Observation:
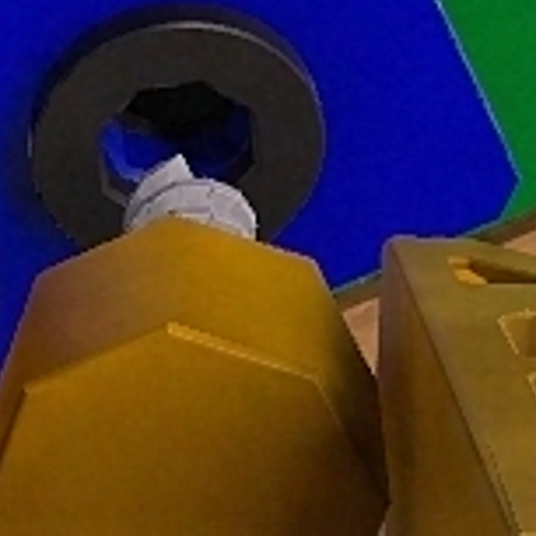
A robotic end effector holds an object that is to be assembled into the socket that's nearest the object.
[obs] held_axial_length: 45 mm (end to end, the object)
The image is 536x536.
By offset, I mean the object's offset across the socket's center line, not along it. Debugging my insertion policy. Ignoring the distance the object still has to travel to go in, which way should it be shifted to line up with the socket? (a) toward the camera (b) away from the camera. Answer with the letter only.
b

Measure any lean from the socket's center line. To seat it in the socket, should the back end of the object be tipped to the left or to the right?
right

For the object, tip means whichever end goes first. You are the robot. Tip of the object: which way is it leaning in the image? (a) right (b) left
a

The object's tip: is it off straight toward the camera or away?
Away, by 11°.

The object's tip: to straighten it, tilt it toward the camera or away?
Toward, by 11°.

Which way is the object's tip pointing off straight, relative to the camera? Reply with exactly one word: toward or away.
away
